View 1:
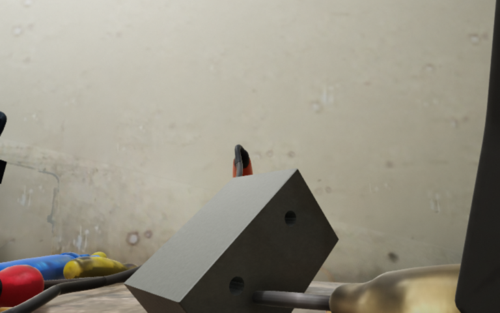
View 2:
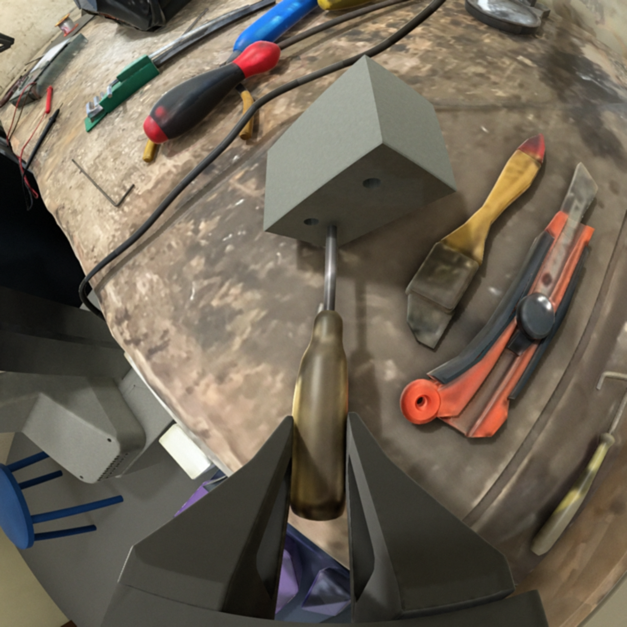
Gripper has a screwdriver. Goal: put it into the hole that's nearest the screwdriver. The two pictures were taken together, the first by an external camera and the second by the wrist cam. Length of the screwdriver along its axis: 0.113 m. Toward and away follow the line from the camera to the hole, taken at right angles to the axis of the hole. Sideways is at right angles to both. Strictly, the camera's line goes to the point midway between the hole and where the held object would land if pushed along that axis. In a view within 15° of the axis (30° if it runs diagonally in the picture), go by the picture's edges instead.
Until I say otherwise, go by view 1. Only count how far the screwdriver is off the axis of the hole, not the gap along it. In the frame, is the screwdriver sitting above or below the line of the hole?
Below
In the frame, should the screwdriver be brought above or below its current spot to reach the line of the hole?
Above
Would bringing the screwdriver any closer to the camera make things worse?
No
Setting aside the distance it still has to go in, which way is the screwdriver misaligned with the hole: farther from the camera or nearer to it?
Farther
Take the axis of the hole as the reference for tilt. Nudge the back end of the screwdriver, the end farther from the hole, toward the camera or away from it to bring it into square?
Away from it
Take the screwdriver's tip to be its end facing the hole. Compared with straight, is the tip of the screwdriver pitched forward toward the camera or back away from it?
The tip is pitched back away from the camera.
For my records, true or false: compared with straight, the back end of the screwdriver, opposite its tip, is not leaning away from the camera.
True
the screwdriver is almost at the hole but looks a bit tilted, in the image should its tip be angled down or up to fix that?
its tip should be angled up.
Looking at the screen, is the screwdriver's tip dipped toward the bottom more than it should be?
Yes
